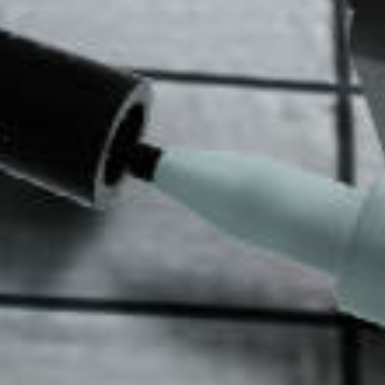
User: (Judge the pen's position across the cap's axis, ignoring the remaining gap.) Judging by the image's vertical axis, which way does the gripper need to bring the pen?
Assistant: Up
